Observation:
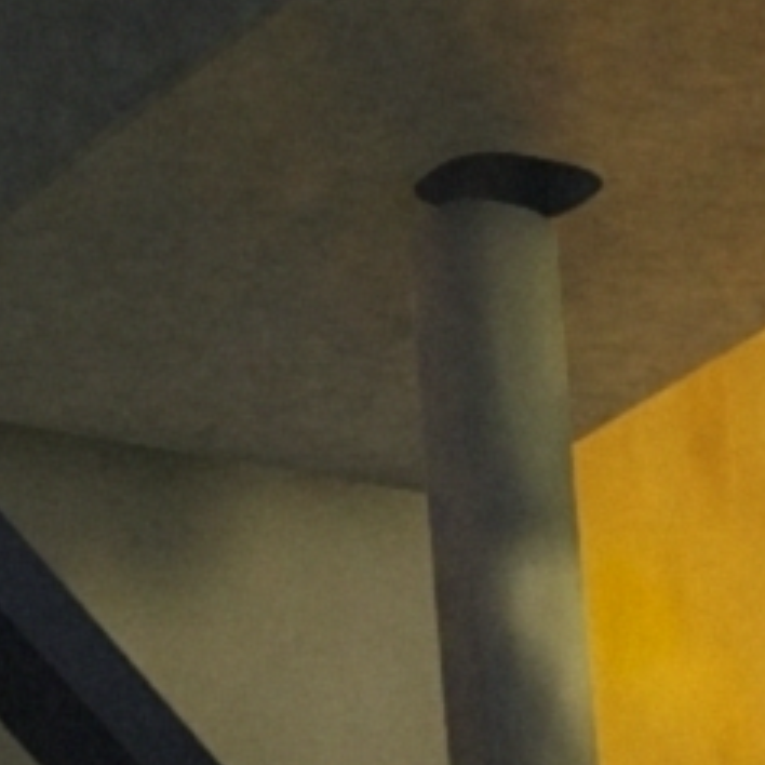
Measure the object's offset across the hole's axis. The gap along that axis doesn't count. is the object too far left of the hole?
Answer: yes
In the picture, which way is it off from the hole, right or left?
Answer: left
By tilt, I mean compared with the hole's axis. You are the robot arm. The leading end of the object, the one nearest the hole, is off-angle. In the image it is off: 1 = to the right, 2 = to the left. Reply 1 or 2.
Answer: 2
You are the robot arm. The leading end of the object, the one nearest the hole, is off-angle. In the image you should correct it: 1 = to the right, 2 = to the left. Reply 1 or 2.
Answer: 1
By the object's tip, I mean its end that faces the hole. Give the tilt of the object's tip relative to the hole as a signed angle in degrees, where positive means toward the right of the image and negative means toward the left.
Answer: -3°
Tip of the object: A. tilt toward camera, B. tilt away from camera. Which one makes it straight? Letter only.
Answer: A
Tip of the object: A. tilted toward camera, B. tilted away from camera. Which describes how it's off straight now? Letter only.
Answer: B
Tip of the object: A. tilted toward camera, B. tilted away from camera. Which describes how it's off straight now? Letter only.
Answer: B
